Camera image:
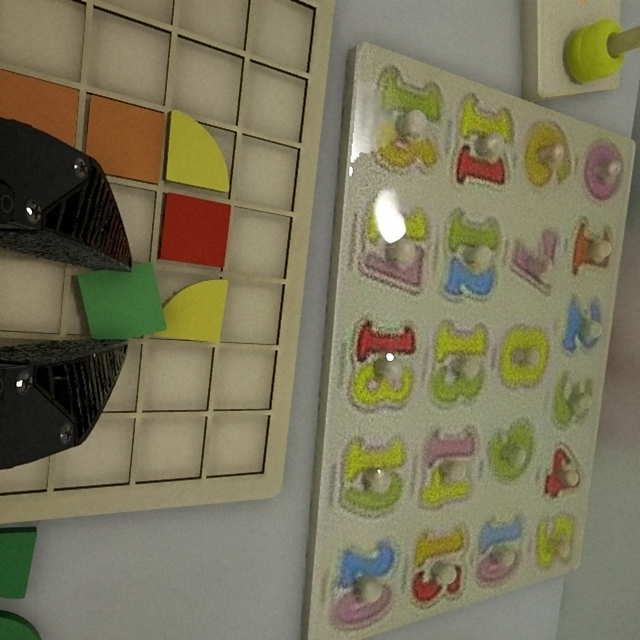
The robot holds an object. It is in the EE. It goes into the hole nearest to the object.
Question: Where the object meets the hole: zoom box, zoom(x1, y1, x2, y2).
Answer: zoom(20, 220, 210, 410)
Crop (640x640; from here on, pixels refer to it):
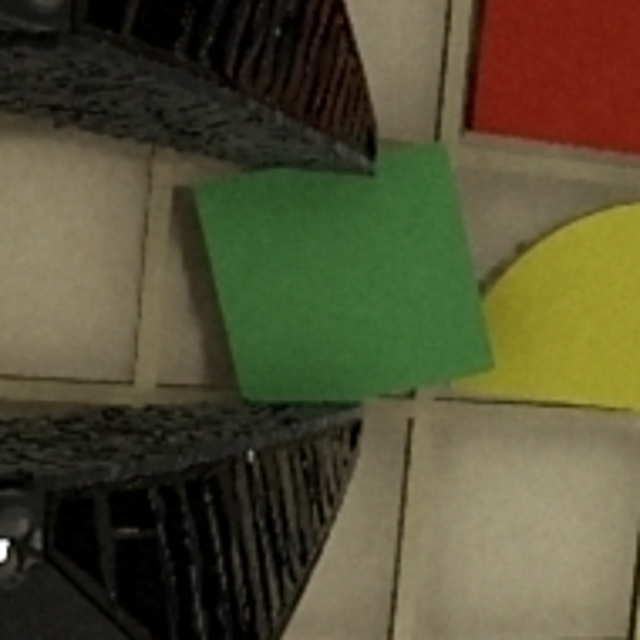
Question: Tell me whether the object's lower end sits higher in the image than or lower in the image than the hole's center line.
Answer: lower
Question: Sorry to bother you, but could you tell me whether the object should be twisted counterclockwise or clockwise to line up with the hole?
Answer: Clockwise
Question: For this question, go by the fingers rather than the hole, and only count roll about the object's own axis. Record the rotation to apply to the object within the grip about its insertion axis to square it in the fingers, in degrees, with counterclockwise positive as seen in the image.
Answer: -15°
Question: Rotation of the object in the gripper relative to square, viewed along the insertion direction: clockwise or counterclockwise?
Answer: Counterclockwise
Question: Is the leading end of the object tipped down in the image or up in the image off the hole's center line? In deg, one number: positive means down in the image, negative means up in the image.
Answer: 6
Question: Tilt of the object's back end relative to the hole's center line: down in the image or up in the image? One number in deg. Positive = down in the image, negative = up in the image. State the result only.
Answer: -6
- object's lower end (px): (346, 280)
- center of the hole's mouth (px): (300, 271)
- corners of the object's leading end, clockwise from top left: (192, 185), (440, 144), (490, 369), (248, 421)
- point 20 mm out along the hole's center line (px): (326, 288)
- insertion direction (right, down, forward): [-0.49, -0.12, 0.86]
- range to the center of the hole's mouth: 21.4 cm
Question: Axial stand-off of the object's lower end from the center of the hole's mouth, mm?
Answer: Unclear from nearly end-on: probably 0 to 22 mm. A look from the side would help.
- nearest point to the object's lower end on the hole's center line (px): (306, 275)
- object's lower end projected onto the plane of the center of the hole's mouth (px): (340, 276)
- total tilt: 8 deg
